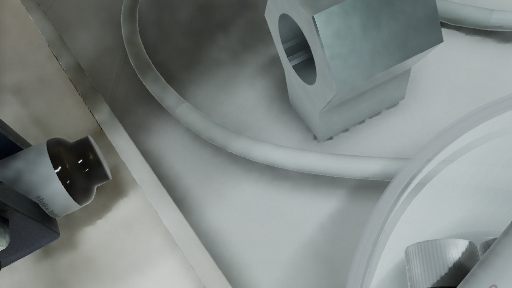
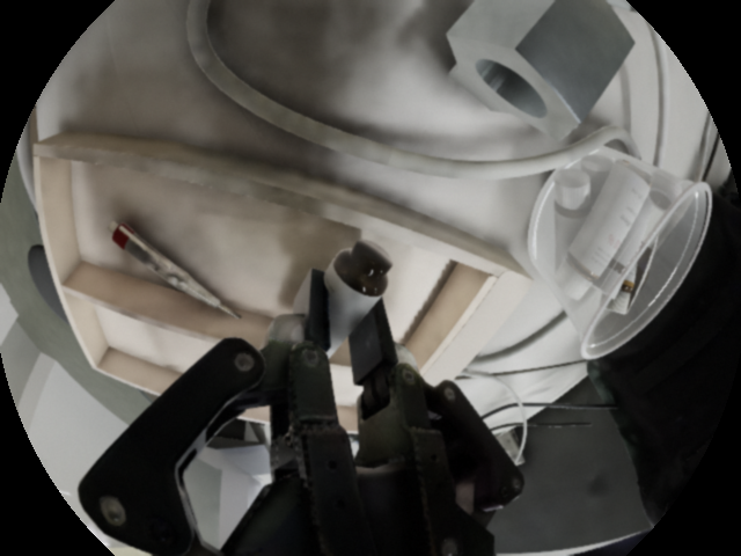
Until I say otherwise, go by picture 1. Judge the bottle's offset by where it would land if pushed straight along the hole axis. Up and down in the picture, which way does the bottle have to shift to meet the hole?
Up
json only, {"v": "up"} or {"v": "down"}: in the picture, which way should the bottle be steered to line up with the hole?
{"v": "up"}
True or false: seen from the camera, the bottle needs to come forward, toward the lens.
True
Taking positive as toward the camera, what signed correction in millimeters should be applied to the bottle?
+4.5 mm
